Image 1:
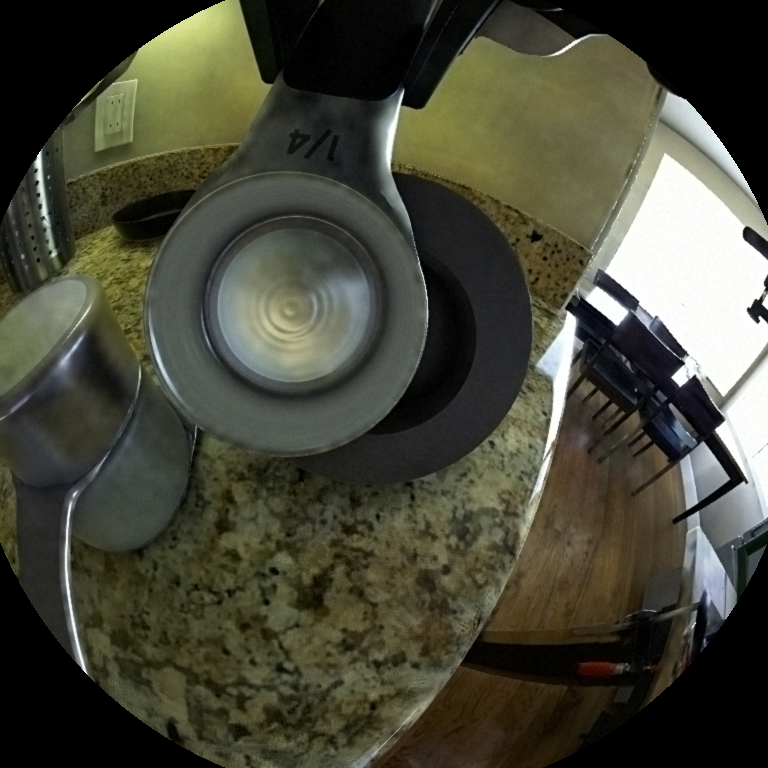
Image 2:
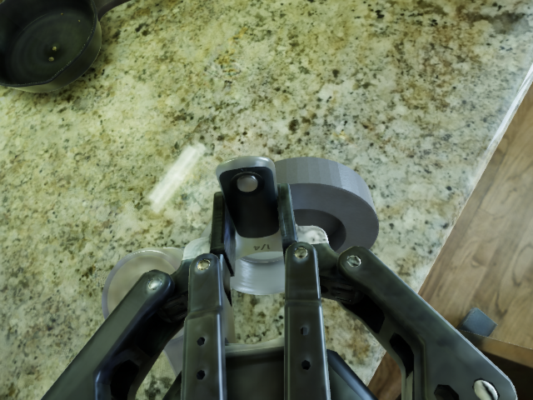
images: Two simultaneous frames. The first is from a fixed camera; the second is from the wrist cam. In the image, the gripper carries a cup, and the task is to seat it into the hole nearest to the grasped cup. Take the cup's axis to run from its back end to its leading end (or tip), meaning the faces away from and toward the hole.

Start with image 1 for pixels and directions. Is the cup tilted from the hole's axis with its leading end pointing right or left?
Left
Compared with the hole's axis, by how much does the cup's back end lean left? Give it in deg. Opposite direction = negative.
-5
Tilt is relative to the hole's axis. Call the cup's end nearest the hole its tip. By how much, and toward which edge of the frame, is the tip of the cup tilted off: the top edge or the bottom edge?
4° toward the top edge
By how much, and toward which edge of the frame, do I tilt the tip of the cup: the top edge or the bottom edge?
4° toward the bottom edge
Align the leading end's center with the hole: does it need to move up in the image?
No
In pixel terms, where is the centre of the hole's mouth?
(379, 343)
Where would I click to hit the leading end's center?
(291, 307)
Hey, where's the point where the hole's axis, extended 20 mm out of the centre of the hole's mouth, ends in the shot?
(384, 360)
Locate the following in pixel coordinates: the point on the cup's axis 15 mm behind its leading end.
(281, 316)
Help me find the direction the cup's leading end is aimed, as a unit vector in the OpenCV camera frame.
[-0.16, -0.39, 0.91]
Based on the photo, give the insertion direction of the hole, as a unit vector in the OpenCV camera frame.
[-0.08, -0.33, 0.94]
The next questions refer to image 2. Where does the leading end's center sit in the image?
(265, 242)
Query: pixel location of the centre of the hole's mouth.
(302, 237)
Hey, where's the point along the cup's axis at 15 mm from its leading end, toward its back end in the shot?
(267, 261)
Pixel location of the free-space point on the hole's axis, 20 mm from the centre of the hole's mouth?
(304, 260)
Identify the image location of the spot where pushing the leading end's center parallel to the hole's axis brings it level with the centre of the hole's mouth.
(266, 233)
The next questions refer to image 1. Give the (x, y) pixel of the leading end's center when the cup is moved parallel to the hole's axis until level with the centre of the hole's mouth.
(297, 305)
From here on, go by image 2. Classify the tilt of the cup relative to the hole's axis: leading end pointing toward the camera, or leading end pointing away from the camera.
Toward
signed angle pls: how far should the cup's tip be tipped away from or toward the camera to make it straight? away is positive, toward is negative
+2°
